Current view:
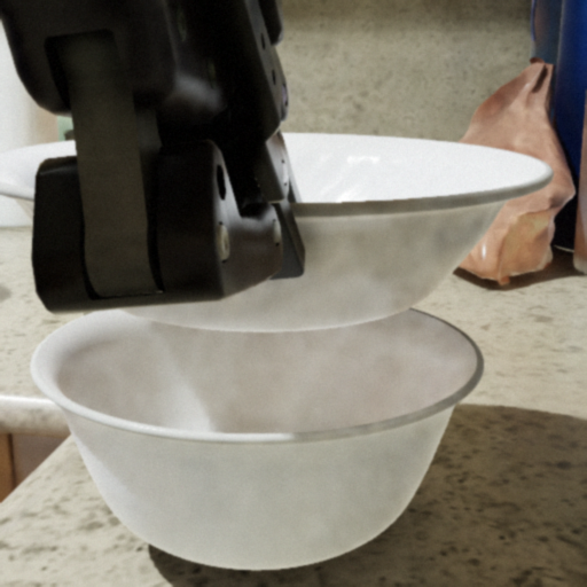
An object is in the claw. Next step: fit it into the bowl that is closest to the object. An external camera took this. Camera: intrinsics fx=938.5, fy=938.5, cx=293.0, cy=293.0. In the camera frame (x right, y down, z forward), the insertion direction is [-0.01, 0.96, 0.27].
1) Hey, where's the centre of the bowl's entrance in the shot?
[259, 345]

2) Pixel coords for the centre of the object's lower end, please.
[263, 288]

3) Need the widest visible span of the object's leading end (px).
320

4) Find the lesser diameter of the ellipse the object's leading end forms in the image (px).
82

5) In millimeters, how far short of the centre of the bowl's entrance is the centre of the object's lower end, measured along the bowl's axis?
17 mm

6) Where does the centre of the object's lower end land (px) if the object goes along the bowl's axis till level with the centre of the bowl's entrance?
[263, 337]

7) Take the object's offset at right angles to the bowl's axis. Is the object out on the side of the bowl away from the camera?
Yes

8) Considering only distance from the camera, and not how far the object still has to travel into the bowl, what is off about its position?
It is too far from the camera

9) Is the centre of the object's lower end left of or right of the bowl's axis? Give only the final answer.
Right

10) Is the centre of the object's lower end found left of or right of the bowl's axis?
Right

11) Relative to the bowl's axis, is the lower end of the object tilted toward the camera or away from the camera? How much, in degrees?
1 degree toward

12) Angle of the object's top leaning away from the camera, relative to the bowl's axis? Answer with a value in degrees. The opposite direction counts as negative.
1

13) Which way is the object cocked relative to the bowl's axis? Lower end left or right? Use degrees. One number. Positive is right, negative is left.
0
